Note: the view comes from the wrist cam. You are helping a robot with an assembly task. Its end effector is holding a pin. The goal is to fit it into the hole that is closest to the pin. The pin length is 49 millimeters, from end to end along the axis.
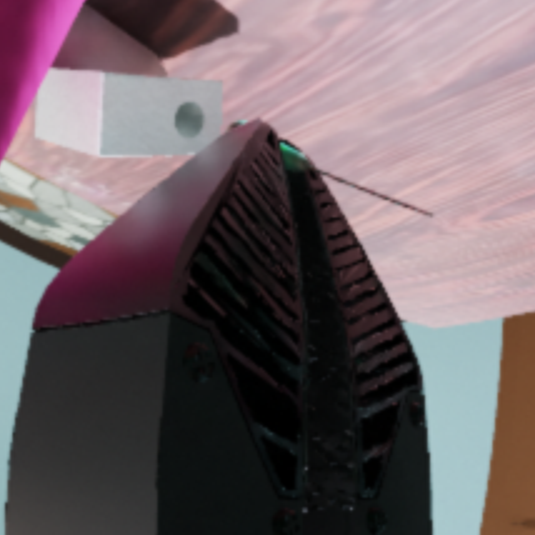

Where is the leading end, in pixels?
[237, 135]
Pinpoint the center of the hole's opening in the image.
[189, 120]
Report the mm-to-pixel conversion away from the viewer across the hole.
3.4
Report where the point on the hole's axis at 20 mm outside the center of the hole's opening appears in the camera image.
[247, 126]
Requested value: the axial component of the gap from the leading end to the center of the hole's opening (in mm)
22.8 mm
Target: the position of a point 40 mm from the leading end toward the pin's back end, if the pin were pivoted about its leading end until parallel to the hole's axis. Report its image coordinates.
[407, 149]
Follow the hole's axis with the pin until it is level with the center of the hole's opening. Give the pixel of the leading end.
[171, 126]
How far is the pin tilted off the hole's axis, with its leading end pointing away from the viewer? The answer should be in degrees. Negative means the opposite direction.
6
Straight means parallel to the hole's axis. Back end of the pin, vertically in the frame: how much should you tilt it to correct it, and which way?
11°, up
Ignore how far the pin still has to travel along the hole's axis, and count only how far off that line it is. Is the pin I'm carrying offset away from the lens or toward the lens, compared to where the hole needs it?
It's offset toward the lens.
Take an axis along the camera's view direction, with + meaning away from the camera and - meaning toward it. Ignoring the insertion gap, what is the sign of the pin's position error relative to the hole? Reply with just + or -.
-
